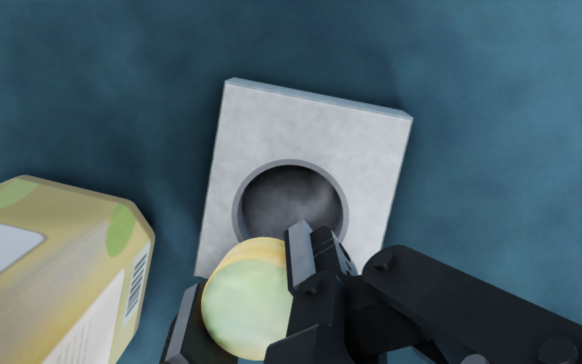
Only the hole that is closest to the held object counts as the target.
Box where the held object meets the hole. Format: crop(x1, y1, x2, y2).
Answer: crop(80, 84, 360, 364)
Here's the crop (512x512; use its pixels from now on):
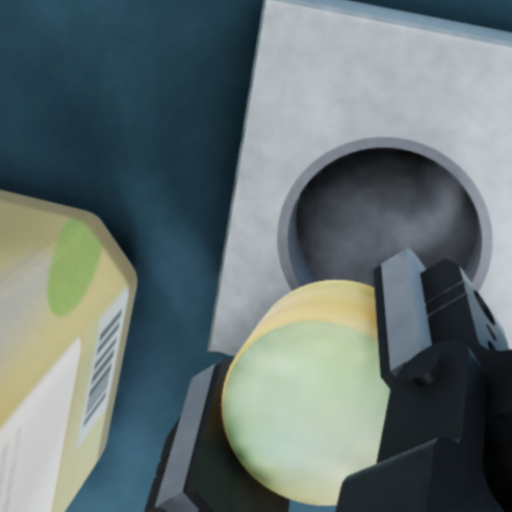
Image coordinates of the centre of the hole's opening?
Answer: (384, 242)
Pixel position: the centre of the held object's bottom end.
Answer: (340, 367)
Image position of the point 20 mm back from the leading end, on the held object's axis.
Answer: (321, 413)
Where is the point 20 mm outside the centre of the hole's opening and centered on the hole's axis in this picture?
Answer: (379, 279)
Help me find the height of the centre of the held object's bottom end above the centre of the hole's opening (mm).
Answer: 10 mm
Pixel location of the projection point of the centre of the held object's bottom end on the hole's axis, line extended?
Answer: (382, 260)
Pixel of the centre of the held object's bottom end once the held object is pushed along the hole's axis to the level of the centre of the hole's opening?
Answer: (344, 344)
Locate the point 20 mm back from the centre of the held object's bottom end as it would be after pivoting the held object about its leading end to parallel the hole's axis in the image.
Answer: (329, 420)
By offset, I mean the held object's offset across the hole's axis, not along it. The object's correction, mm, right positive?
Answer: 4 mm
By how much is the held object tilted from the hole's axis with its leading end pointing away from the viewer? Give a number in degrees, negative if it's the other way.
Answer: 3
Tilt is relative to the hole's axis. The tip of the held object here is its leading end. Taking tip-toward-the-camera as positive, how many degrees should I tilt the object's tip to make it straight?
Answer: 3 degrees
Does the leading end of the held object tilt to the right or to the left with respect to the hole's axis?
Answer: right
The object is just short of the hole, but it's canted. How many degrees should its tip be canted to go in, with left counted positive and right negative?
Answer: +4°
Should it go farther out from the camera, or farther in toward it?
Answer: Farther in toward the camera, 21 mm.
